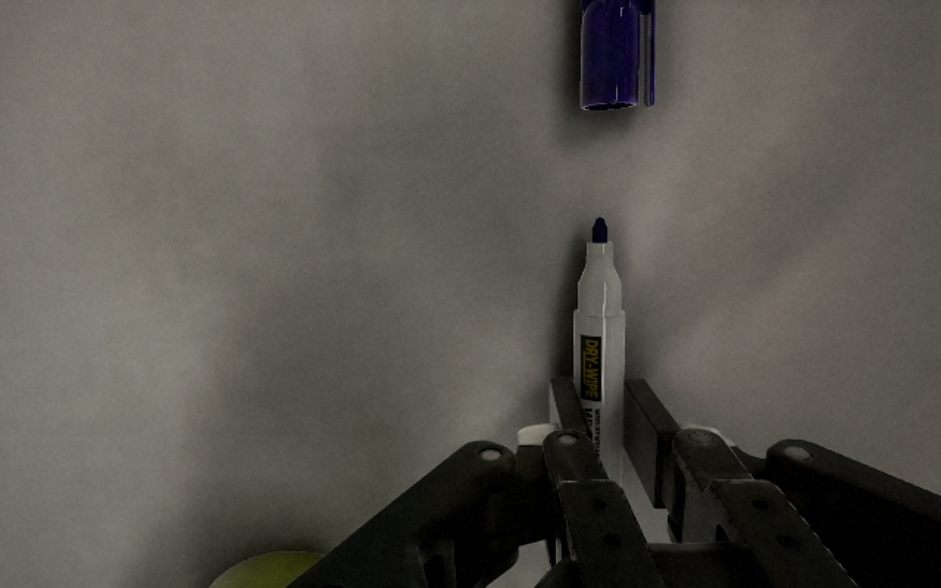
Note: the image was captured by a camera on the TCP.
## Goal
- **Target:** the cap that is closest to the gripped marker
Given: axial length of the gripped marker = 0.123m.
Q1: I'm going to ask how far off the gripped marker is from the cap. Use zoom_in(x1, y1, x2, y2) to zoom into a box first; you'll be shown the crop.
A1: zoom_in(390, 40, 710, 360)
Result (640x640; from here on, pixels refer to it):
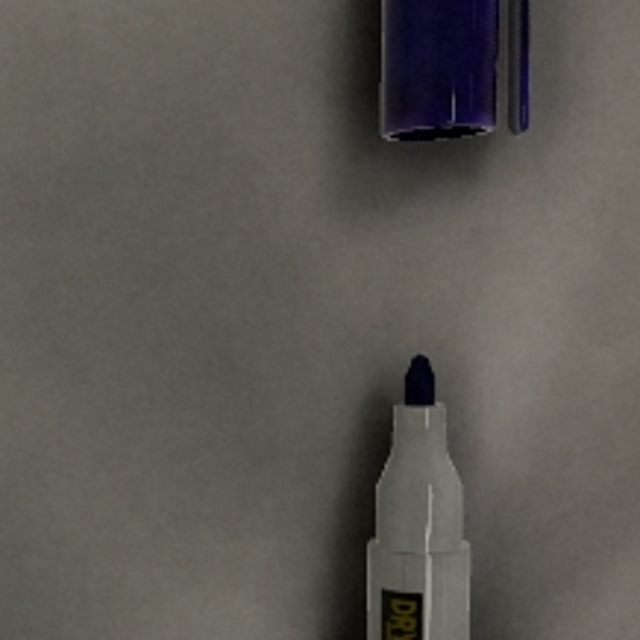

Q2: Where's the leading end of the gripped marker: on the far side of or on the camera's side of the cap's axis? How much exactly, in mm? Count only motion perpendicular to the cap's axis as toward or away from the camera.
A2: Can't tell exactly from this view: probably between 11.0 mm to the camera's side and 2.0 mm to the far side. I'd look again from closer, or from another side.
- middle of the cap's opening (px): (437, 133)
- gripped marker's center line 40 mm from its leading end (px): (418, 617)
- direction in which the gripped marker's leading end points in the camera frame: [-0.04, -0.98, -0.19]
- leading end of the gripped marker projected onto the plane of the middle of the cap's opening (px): (424, 133)
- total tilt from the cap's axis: 1 deg
